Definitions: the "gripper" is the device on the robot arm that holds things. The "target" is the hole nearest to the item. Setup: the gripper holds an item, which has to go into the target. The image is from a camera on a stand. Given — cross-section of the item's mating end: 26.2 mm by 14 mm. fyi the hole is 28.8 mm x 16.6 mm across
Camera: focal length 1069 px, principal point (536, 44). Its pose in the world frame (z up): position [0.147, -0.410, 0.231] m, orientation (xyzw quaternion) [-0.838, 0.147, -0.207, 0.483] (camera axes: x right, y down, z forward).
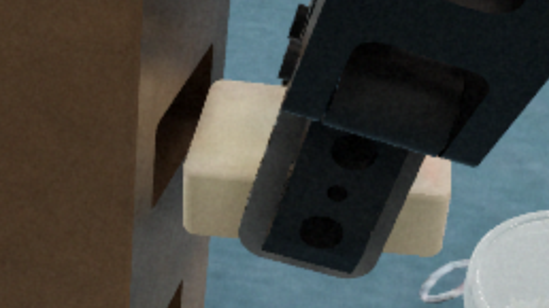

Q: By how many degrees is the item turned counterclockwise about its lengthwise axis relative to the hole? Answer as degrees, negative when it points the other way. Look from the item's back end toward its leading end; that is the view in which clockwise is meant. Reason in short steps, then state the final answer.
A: Across its leading end, its midline runs from (194, 118) to (195, 182)
Matched to the hole, that would run from (195, 116) to (194, 184)
So it's rolled about 4° counterclockwise
Answer: 4
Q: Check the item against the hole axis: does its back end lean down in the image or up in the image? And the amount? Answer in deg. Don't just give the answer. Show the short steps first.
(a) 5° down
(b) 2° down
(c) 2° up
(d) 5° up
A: Leading end at (194, 151)
30 mm back along its center line: (372, 169)
If it were straight, that would be at (369, 184)
The difference has a component of 16.1 px up in the image
At about 5.88 px/mm, that's 16.1 / 5.88 = 2.7 mm
Its back end leans asin(2.7 / 30) = 5° that way, so its leading end points down in the image
Answer: d
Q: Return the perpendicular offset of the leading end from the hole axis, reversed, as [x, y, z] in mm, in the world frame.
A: [0.5, 0.8, 4.8]
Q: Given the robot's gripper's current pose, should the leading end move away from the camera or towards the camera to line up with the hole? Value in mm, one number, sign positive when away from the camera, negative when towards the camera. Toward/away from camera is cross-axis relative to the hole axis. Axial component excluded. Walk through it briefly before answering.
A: Leading end at (194, 151), hole at (184, 121)
Gap along the axis ≈ 2.4 mm
Pushed straight in, it lands at (180, 148)
Its miss has a component of 2.9 px away from the camera
Scale that way ≈ 1.45 px/mm
Offset = 2.9 / 1.45 = 2.0 mm
Answer: -2.0
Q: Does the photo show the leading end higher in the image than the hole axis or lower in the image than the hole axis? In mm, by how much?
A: 4.5 mm lower
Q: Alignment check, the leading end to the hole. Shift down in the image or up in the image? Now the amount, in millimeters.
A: 4.5 mm up
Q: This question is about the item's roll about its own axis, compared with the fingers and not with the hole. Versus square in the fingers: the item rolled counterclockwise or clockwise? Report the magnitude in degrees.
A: 0°
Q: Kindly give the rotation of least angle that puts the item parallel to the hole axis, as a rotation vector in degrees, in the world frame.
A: [1, 3, -5]
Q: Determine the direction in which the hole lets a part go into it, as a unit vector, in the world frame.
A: [-0.87, 0.49, 0.00]
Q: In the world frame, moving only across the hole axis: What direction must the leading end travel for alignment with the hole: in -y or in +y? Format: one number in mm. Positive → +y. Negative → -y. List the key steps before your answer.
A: Move down in the image ≈ -4.5 mm, along [-0.28, -0.50, -0.82]
Move away from the camera ≈ -2.0 mm, along [0.40, 0.71, -0.57]
y: -4.5 × -0.5 + -2.0 × 0.71 = 0.8 mm
Answer: 0.8
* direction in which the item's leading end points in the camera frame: [-0.99, -0.11, -0.11]
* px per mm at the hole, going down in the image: 6.0
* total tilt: 6°
